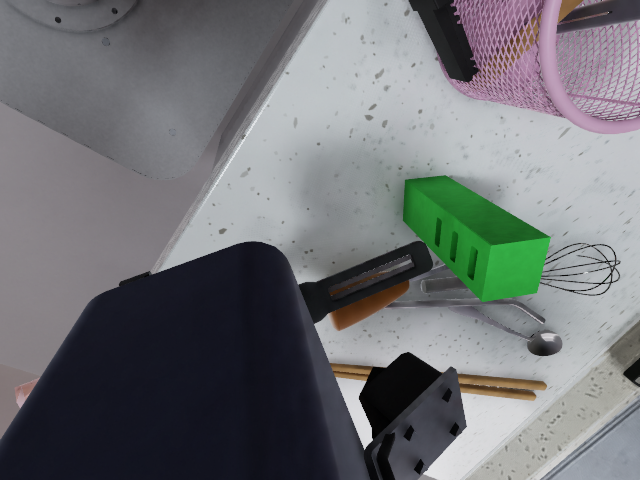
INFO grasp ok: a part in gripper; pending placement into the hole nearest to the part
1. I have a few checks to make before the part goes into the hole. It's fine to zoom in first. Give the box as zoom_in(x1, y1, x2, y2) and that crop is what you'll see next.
zoom_in(300, 170, 500, 370)
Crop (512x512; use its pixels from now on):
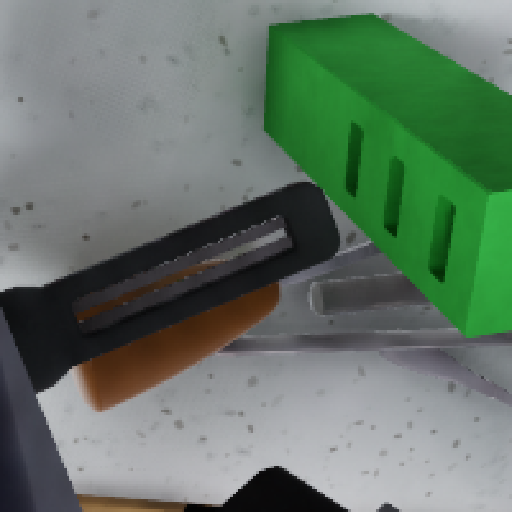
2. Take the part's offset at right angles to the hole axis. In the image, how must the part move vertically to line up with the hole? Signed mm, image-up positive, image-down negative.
+1.6 mm
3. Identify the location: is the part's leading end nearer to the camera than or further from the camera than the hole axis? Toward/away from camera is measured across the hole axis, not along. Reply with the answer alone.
Nearer
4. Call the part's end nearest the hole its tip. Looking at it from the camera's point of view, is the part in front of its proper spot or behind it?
front
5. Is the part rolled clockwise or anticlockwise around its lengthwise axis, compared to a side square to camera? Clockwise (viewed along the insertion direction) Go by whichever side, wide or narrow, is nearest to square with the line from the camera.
Clockwise
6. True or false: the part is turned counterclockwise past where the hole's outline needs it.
True
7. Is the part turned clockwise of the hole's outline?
No.
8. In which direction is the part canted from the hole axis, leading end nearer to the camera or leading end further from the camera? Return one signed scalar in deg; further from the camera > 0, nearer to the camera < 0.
-4
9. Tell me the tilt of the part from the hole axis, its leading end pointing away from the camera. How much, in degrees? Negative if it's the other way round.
-4
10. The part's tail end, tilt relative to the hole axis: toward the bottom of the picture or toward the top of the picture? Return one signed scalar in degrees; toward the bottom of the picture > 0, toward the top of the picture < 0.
14
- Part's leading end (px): (329, 213)
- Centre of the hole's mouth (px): (393, 196)
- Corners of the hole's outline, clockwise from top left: (391, 152), (405, 164), (396, 239), (382, 225)
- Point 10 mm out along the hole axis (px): (346, 202)
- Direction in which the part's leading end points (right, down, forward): [0.93, -0.37, 0.08]
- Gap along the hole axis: 15.4 mm
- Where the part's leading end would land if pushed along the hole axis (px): (403, 203)
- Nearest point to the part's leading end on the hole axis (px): (320, 206)
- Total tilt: 15°
